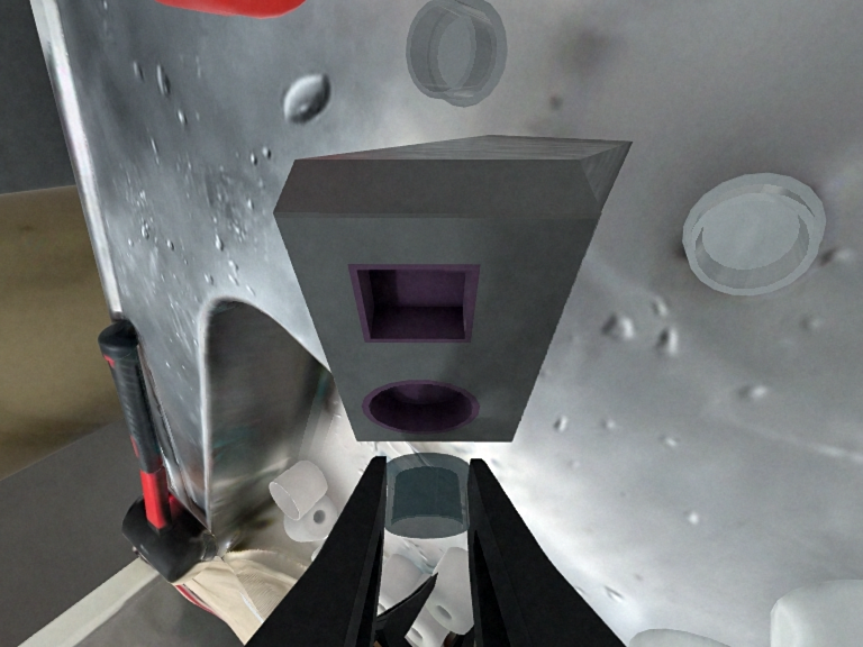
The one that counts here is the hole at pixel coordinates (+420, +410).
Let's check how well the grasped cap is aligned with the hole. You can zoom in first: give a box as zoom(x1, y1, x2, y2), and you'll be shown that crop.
zoom(320, 330, 590, 600)
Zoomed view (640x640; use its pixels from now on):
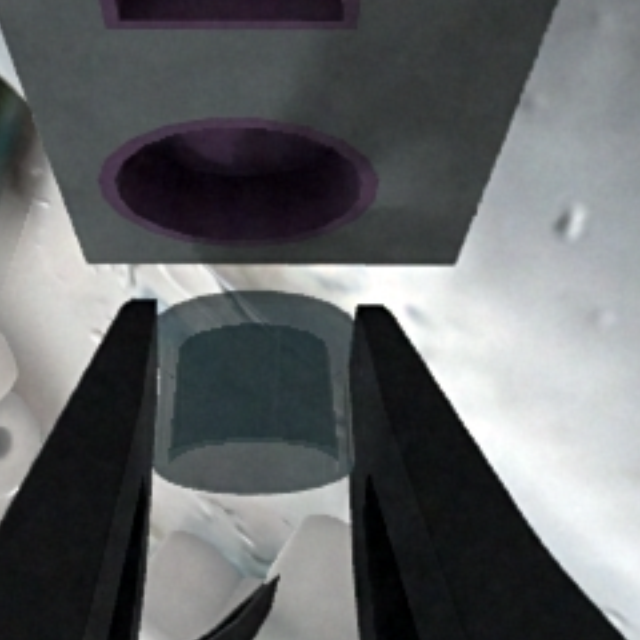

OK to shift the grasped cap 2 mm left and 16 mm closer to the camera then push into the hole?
No. Swing the grasped cap's rear end 3° farther from the camera, pivoting on its leading end. Then make that move, and guide it straight in.
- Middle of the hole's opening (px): [238, 189]
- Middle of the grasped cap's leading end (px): [253, 334]
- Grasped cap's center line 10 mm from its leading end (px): [253, 435]
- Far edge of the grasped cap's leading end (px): [252, 374]
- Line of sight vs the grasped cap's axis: 68°
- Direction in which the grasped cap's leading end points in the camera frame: [-0.01, -0.75, 0.67]
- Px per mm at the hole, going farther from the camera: 4.7

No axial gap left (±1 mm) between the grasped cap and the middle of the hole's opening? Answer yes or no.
No
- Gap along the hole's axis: 9 mm
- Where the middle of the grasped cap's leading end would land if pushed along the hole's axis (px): [254, 254]
